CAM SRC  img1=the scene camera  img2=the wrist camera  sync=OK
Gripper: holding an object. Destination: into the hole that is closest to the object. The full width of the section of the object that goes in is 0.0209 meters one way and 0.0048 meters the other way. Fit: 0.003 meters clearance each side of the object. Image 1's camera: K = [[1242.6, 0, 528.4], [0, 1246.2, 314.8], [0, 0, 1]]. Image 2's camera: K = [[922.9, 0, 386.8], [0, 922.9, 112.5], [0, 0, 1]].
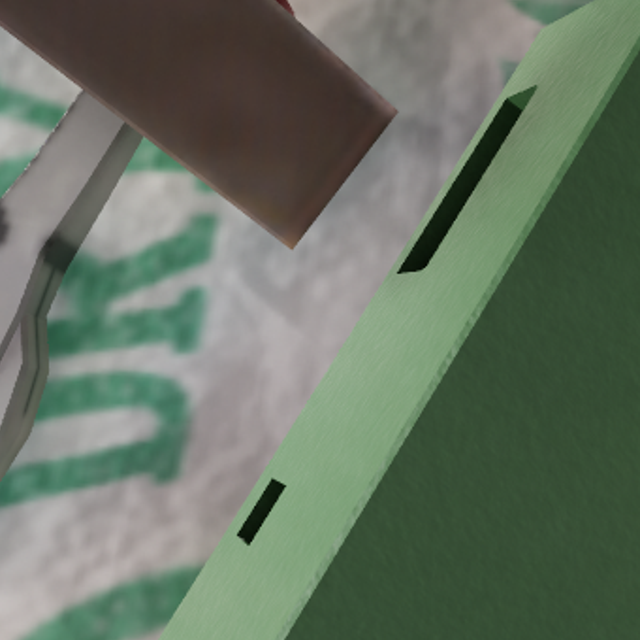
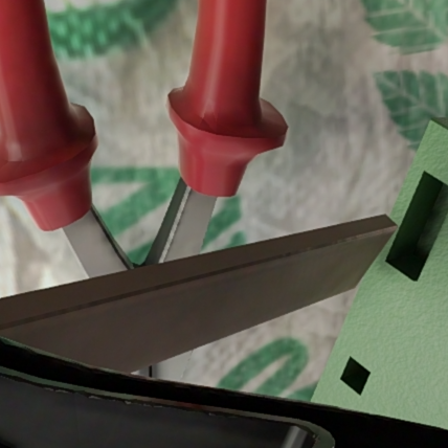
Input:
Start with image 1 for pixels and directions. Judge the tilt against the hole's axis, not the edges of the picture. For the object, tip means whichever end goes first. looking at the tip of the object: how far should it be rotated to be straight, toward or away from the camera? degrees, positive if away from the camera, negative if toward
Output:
-5.0°
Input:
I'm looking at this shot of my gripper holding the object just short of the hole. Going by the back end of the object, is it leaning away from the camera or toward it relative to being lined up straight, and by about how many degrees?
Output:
Toward the camera, 5.0°
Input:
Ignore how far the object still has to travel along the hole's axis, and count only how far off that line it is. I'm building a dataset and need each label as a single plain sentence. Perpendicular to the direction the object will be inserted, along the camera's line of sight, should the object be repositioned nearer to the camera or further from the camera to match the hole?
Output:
It should be repositioned nearer to the camera.
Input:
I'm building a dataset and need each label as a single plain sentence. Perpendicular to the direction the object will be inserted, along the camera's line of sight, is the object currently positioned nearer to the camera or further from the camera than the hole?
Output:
It is positioned further from the camera.
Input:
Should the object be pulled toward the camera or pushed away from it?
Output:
pulled
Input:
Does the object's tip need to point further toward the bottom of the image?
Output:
No
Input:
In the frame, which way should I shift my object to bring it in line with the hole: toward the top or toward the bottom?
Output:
top
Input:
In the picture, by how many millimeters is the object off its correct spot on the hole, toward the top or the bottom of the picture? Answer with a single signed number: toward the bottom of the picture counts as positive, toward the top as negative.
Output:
+8.7 mm
